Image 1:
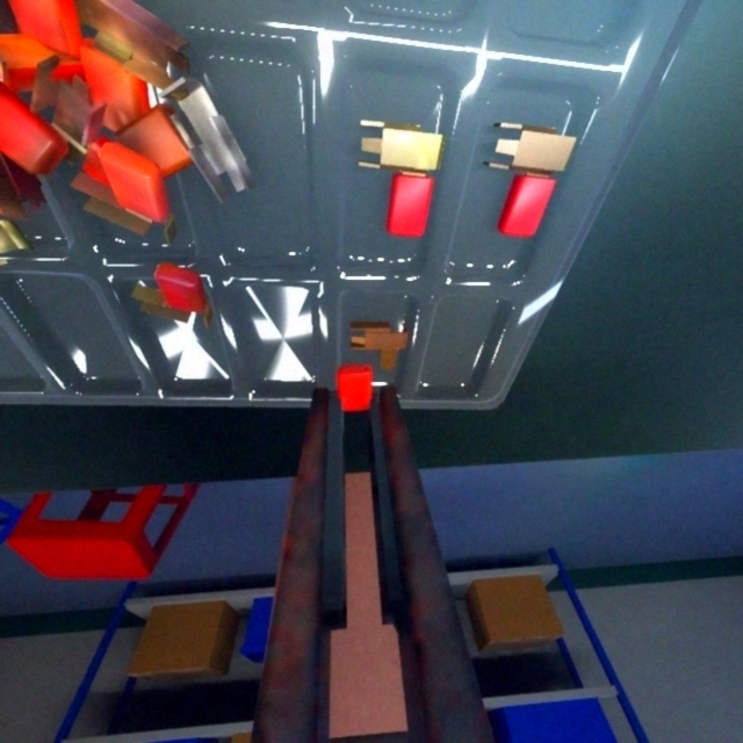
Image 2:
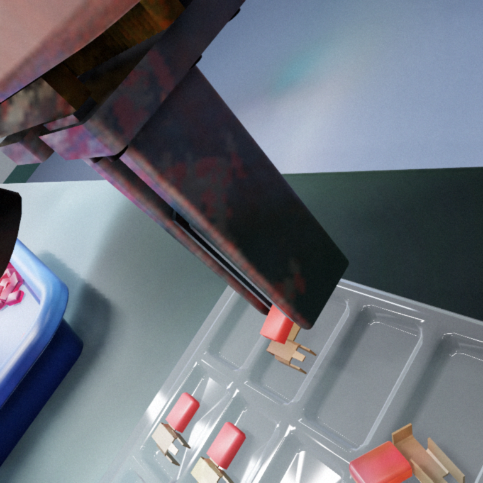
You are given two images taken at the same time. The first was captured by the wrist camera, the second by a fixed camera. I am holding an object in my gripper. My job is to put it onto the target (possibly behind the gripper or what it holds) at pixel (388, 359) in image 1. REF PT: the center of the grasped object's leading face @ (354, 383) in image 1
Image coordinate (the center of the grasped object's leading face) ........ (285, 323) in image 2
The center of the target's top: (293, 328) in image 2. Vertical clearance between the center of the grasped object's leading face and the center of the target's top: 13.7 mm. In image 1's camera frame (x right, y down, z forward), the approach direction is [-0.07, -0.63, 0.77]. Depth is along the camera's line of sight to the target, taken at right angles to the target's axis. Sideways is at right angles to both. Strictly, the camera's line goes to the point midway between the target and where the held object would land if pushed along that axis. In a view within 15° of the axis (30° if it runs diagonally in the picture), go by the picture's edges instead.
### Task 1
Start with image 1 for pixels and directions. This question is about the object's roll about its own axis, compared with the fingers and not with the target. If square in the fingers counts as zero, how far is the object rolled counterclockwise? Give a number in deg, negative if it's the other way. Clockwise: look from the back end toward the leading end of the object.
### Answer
0
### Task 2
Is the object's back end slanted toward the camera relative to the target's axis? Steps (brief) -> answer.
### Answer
Leading end at (354, 383)
10 mm back along its center line: (355, 408)
If it were straight, that would be at (355, 413)
The difference has a component of 3.9 px toward the camera
At about 3.14 px/mm, that's 3.9 / 3.14 = 1.2 mm
Its back end leans asin(1.2 / 10) = 7° that way, so its leading end points away from the camera
Answer: Yes
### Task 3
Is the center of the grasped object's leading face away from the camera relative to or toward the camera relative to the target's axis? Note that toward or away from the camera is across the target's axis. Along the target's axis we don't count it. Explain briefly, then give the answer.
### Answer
Image 1: leading end at (354, 383), target at (388, 359)
Image 2: leading end at (285, 323), target at (293, 328)
Let g be the gap along the axis, d the offset away from image 1's camera, and s the offset to the right in image 1
s ≈ -9.6 mm
In image 1 it looks 4.4 mm out along the axis: 0.61 g + 0.79 d + 0.07 s = 4.4
In image 2 it looks 0.6 mm across the axis (down is positive): -0.94 d + 0.34 s = 0.6
Solving: g = 13.6 mm, d = -4.1 mm
Answer: Toward
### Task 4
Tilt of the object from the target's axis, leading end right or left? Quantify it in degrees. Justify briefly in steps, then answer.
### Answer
Leading end at (354, 383)
10 mm back along its center line: (355, 408)
If it were straight, that would be at (355, 413)
The difference has a component of 1.2 px right
At about 4.52 px/mm, that's 1.2 / 4.52 = 0.3 mm
Its back end leans asin(0.3 / 10) = 2° that way, so its leading end points left
Answer: Left, 2°
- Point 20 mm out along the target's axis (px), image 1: (396, 408)
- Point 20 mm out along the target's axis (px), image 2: (254, 296)
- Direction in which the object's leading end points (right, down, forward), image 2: [0.69, 0.45, 0.56]
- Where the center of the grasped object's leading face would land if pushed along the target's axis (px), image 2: (312, 345)
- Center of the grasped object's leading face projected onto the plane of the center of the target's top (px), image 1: (353, 351)
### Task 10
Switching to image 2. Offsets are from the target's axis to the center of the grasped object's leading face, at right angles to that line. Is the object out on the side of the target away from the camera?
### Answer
No
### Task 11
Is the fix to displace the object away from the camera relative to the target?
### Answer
Yes
